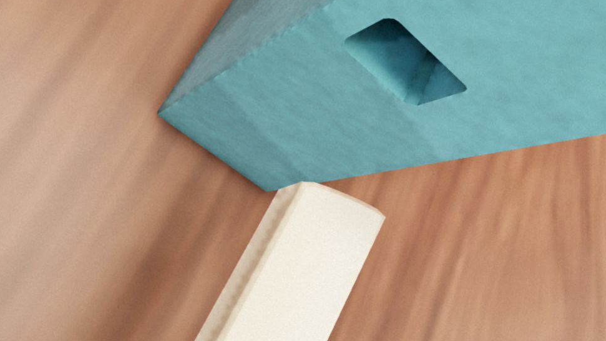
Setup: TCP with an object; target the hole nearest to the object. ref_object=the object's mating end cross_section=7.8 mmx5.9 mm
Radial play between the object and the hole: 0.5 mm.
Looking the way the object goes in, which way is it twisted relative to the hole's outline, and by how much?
Counterclockwise, 7°
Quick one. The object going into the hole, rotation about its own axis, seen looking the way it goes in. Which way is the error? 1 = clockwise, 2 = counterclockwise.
2
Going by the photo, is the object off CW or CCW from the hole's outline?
It's off 7° CCW.
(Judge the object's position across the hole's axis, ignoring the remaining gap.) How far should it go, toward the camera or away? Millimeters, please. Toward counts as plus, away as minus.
+6.0 mm
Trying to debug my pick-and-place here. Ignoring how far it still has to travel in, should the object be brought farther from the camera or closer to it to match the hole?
Closer
